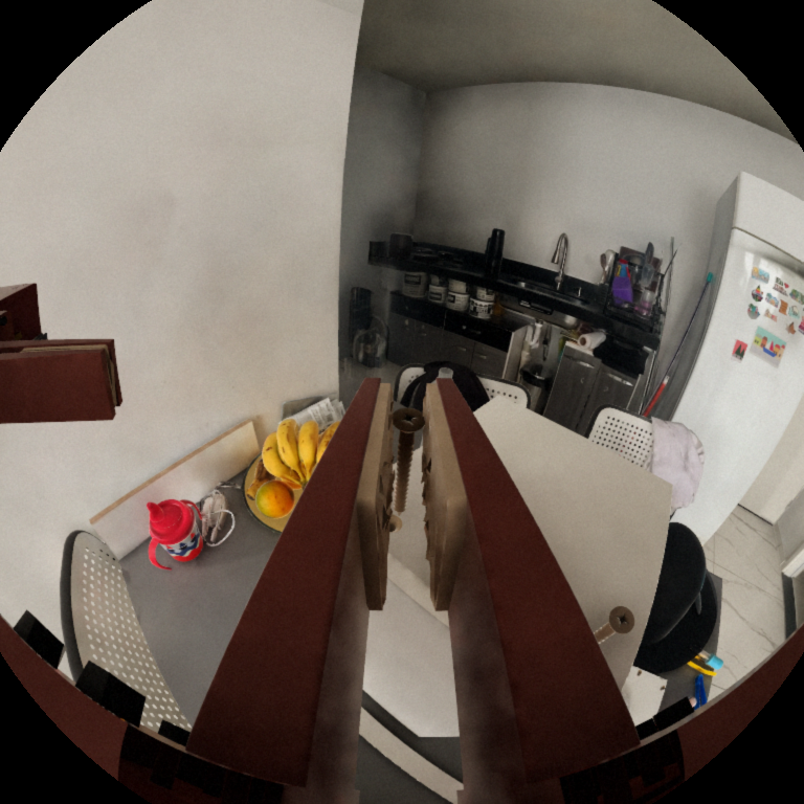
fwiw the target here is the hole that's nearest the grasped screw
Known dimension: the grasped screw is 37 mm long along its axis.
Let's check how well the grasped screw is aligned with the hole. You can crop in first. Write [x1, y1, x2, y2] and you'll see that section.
[330, 420, 480, 570]
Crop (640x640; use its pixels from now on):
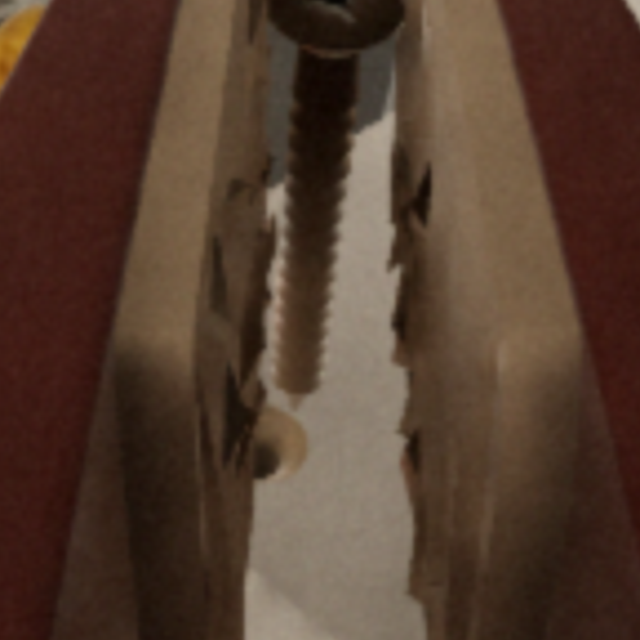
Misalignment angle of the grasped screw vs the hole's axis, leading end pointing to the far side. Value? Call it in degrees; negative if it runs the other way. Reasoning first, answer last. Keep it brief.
Leading end at (293, 413)
30 mm back along its center line: (325, 91)
If it were straight, that would be at (334, 59)
The difference has a component of 31.1 px to the near side
At about 11.68 px/mm, that's 31.1 / 11.68 = 2.7 mm
Its top leans asin(2.7 / 30) = 5° that way, so its leading end points to the far side
Final answer: 5
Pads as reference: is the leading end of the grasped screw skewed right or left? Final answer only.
left
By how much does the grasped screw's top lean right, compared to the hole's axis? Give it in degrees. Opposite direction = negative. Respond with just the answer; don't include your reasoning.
-1
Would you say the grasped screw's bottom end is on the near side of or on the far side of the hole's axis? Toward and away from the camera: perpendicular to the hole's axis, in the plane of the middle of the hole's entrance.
near side
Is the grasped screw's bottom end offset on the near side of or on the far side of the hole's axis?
near side
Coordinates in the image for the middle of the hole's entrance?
(257, 443)
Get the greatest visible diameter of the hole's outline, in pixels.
87
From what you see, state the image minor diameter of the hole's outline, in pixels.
68
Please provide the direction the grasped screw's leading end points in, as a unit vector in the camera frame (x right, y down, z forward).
[-0.06, 0.80, 0.60]
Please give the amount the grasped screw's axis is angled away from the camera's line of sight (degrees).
33
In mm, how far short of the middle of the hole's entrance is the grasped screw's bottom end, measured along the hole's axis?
9.9 mm
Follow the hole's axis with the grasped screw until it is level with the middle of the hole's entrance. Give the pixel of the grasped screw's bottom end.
(283, 497)
